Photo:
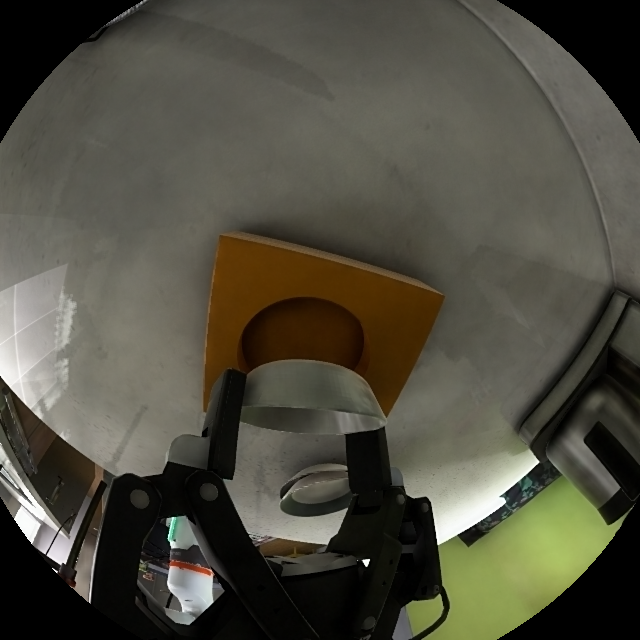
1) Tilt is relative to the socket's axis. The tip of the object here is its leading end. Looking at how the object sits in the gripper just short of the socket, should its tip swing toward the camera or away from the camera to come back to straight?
Its tip should swing 33.8° away from the camera.
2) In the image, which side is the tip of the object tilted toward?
Right
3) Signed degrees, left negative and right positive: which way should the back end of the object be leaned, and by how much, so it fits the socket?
+9.2°
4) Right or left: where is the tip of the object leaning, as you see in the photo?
right
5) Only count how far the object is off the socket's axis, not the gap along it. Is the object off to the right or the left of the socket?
It's off to the right.
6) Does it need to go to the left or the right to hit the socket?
left
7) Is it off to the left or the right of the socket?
right
